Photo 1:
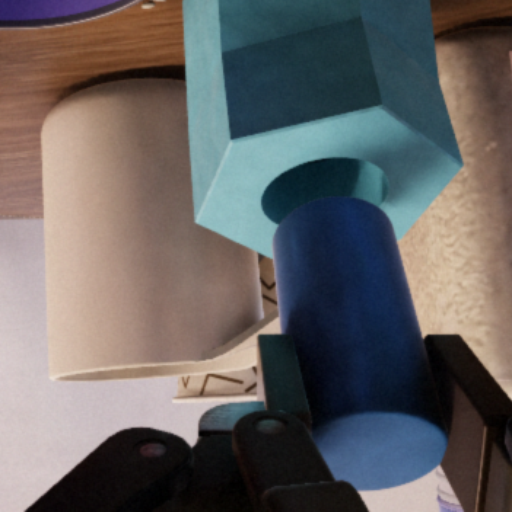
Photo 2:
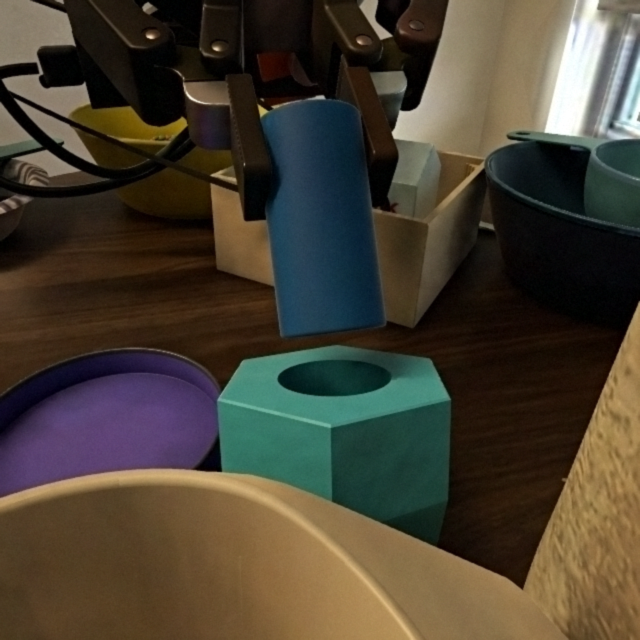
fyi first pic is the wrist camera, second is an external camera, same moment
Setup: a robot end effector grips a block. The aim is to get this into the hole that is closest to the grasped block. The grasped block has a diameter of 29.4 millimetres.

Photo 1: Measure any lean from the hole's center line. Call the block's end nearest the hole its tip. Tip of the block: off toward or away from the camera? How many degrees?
Away, 14°

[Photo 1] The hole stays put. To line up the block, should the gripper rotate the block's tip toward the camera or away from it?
Rotate the tip 14° toward the camera.

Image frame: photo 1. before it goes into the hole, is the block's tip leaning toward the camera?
no
